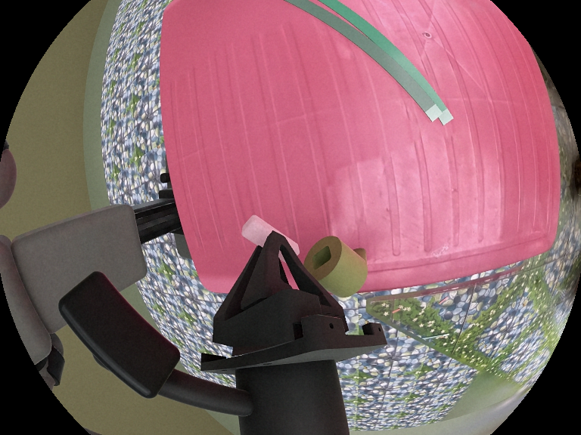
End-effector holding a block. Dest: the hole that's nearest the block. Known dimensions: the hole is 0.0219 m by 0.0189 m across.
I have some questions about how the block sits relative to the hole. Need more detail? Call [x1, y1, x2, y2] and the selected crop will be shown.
[200, 170, 350, 320]
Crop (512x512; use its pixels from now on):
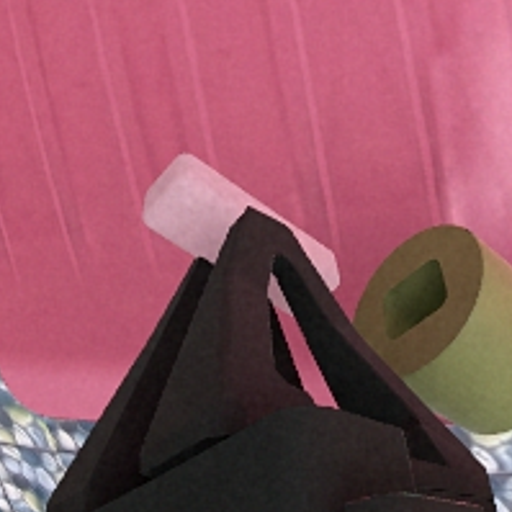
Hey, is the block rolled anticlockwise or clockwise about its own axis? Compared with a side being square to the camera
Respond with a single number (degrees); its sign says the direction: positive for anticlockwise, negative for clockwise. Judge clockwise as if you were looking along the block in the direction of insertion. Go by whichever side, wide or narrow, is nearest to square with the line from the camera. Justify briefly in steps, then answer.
Across its leading end, its midline runs from (298, 307) to (341, 268)
Square to the camera, that would run from (302, 314) to (336, 262)
So it's rolled about 28° clockwise
So: -28
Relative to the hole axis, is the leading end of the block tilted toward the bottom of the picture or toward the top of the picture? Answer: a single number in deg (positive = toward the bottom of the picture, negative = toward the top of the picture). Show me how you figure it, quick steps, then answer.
Leading end at (319, 288)
50 mm back along its center line: (160, 184)
If it were straight, that would be at (161, 181)
The difference has a component of 2.3 px toward the bottom of the picture
At about 4.37 px/mm, that's 2.3 / 4.37 = 0.5 mm
Its rear end leans asin(0.5 / 50) = 1° that way, so its leading end points toward the top of the picture
So: -1
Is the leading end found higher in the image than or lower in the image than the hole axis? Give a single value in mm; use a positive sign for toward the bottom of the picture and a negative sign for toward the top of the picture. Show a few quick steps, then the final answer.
Leading end at (319, 288), hole at (413, 298)
Gap along the axis ≈ 26.9 mm
Pushed straight in, it lands at (389, 334)
Its miss has a component of 42.3 px toward the bottom of the picture
Scale that way ≈ 3.61 px/mm
Offset = 42.3 / 3.61 = 11.7 mm
So: 11.7
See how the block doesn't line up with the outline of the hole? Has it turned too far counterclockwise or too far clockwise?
counterclockwise
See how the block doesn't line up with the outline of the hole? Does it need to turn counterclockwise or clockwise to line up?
clockwise
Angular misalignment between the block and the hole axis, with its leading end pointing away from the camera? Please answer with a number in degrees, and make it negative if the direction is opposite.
1
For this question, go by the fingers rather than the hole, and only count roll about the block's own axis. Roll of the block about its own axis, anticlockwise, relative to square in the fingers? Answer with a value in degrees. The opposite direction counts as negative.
9
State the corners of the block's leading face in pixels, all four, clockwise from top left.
(295, 291), (337, 253), (345, 285), (301, 324)
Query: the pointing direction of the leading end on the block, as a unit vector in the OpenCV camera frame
[0.73, 0.55, 0.41]
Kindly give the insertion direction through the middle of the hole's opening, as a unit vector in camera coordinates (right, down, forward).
[0.73, 0.56, 0.40]
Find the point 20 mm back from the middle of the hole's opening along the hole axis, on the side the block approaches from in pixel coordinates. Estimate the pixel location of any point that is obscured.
(363, 264)
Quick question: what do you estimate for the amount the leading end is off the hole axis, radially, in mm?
11.7 mm
